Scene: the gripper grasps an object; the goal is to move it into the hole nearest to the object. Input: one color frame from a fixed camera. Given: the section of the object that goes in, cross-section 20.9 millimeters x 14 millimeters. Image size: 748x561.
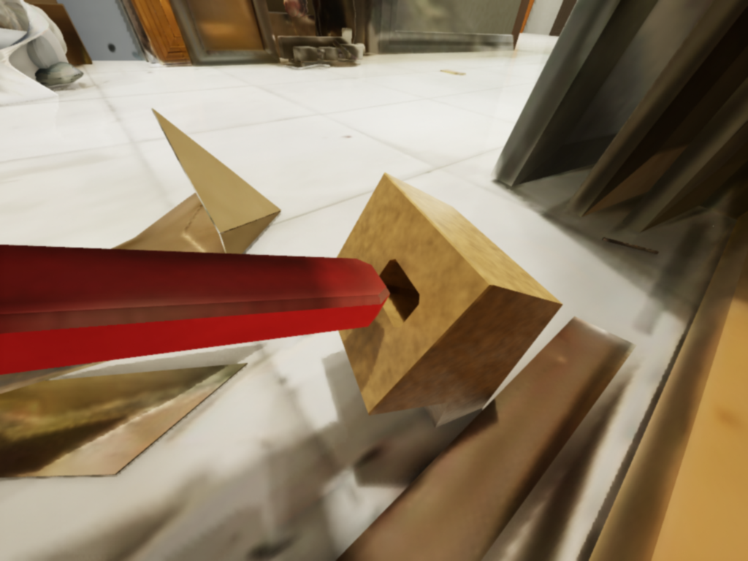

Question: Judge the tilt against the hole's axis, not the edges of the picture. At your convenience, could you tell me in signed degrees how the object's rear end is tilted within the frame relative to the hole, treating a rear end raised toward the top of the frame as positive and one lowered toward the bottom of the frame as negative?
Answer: -9.5°

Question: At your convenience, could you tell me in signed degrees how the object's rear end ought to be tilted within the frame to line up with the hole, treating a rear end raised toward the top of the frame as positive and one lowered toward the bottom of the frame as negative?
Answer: +9.5°

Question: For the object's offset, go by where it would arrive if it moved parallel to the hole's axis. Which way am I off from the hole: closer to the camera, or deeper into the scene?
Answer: Deeper into the scene.

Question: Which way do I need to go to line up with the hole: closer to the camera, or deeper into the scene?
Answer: Closer to the camera.

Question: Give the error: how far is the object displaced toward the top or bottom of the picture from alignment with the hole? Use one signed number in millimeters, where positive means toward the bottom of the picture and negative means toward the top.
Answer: +0.8 mm
